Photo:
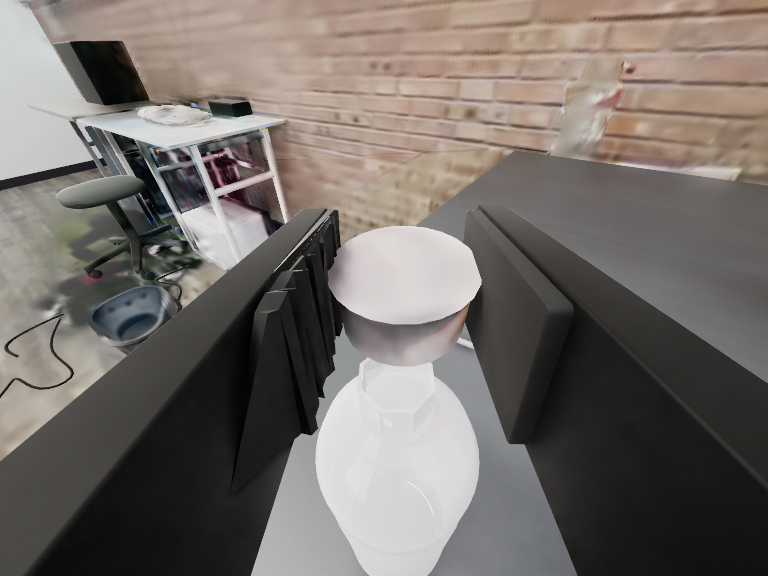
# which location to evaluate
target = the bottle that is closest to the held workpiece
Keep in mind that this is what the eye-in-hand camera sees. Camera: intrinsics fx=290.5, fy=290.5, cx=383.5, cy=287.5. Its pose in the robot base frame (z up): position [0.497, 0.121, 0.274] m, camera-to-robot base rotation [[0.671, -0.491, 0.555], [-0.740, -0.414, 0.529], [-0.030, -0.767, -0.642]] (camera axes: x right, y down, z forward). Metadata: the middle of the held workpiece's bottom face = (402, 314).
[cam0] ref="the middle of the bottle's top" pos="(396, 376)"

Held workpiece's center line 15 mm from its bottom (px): (403, 271)
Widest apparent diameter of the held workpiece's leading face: 121 px
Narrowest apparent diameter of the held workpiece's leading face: 91 px
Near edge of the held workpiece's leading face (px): (402, 367)
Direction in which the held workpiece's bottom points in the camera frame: [0.04, 0.73, 0.68]
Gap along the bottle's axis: 28.3 mm
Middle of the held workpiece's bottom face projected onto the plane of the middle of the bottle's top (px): (401, 375)
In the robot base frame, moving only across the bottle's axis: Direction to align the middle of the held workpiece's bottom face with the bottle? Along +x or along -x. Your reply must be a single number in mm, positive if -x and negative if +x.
1.4
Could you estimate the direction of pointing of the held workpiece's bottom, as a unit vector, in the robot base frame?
[0.04, 0.03, -1.00]
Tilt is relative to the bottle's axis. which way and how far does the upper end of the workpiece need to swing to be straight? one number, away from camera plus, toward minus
+3°
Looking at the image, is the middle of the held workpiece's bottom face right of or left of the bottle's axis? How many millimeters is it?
Right, 1.8 mm
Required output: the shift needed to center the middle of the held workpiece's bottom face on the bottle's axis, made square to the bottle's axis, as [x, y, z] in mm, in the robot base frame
[-1.4, 1.2, 0.0]
